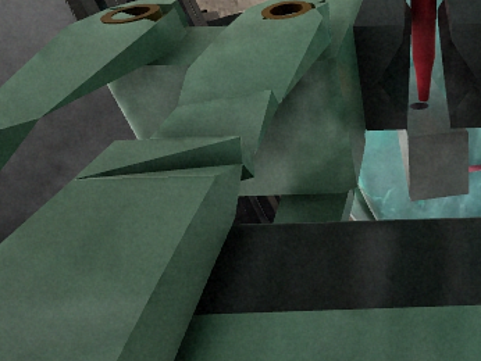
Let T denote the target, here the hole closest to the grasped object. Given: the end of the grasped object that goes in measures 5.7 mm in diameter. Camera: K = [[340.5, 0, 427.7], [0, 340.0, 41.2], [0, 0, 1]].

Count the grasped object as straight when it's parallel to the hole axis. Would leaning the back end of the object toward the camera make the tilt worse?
Yes
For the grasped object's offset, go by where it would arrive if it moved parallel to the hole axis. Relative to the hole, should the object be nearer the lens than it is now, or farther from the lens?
Farther
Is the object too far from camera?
No
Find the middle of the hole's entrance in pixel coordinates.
[419, 105]
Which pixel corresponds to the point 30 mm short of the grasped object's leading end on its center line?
[423, 23]
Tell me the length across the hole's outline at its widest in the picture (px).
20 px
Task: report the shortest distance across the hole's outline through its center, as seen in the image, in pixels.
7 px
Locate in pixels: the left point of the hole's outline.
[409, 106]
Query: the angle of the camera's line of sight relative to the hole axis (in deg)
70°
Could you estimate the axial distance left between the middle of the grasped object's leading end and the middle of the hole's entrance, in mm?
5 mm
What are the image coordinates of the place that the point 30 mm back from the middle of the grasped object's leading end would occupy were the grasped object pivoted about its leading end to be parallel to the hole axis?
[420, 13]
